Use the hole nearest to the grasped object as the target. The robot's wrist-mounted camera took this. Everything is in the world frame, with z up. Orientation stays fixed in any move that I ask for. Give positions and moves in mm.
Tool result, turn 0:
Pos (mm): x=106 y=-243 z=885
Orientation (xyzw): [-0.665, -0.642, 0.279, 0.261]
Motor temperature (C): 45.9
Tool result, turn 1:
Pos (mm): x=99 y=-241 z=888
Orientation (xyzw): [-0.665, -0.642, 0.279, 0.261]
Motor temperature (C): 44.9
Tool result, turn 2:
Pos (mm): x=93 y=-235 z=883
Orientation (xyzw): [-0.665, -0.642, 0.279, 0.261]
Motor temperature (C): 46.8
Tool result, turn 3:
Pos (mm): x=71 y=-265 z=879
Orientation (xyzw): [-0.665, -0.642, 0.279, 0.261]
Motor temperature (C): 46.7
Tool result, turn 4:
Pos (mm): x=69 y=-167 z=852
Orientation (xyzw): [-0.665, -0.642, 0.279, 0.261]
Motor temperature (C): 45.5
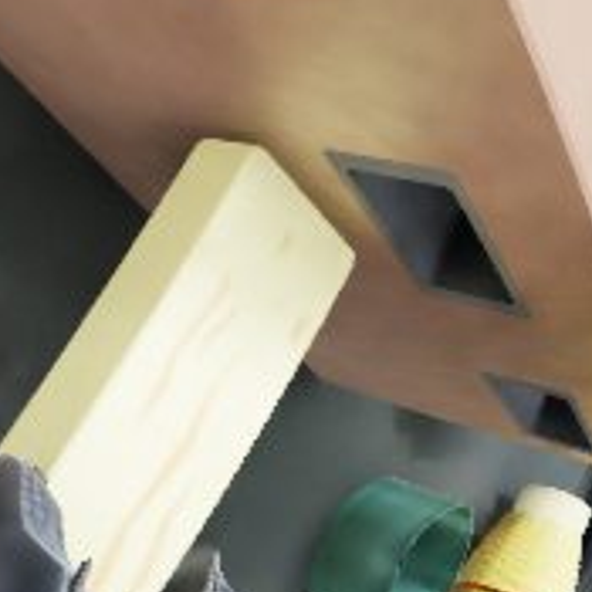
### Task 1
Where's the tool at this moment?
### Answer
x=69 y=-167 z=852
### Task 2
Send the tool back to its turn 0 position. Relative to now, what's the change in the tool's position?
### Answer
x=37 y=-76 z=33
